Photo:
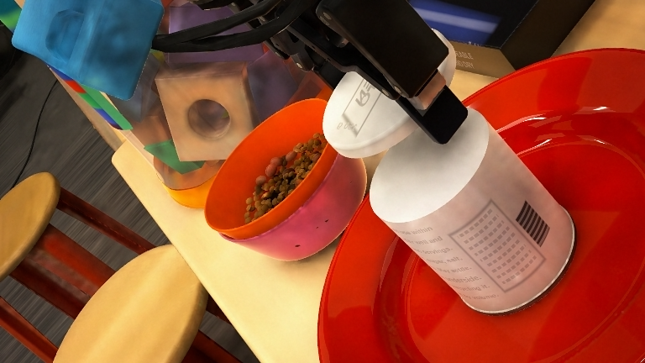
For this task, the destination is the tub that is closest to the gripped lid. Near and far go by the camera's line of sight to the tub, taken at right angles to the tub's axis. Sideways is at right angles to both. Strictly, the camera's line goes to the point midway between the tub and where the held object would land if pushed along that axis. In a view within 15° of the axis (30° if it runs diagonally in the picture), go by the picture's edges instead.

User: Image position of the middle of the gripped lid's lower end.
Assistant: (391, 96)

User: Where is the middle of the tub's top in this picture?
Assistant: (426, 163)

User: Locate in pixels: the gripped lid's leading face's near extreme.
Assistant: (420, 126)

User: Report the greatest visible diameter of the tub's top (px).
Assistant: 145 px

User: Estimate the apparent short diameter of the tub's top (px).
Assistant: 81 px

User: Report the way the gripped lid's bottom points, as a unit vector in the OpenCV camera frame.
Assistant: [0.64, 0.58, 0.50]

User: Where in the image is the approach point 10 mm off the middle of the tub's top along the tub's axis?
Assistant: (415, 150)

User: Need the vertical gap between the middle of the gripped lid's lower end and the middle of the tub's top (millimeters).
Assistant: 29.5 mm

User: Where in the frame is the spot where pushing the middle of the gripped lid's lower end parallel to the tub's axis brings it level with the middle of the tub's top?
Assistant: (425, 132)

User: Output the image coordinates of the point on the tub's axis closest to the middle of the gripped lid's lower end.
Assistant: (392, 126)

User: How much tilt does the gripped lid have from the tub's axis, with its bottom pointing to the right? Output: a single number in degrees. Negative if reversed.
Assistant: 0.8

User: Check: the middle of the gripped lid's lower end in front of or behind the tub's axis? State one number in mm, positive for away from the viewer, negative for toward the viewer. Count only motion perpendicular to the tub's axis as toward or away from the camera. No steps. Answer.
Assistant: 22.4

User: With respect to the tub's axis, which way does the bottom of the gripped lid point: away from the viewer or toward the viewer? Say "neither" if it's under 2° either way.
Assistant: neither

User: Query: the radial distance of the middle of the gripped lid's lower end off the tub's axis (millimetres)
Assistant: 24.6 mm
